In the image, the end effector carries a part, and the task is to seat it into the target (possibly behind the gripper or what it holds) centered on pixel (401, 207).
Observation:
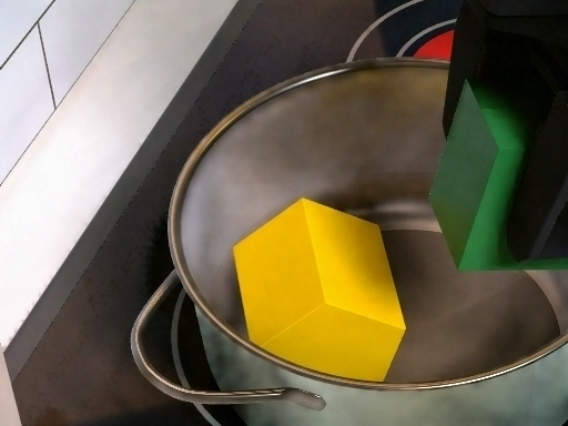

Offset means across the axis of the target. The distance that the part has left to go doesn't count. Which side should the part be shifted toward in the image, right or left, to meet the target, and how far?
Left, 28 mm

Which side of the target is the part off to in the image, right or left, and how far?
Right, 28 mm

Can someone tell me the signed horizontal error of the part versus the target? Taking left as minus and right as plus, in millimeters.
+28 mm

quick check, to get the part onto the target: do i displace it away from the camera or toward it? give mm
away from the camera, 20 mm

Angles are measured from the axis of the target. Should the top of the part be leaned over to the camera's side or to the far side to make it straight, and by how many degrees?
To the camera's side, 6 degrees.

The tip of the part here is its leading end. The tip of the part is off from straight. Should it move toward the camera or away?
away

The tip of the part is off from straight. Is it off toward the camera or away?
toward

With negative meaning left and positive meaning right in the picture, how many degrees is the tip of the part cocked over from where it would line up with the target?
-14°
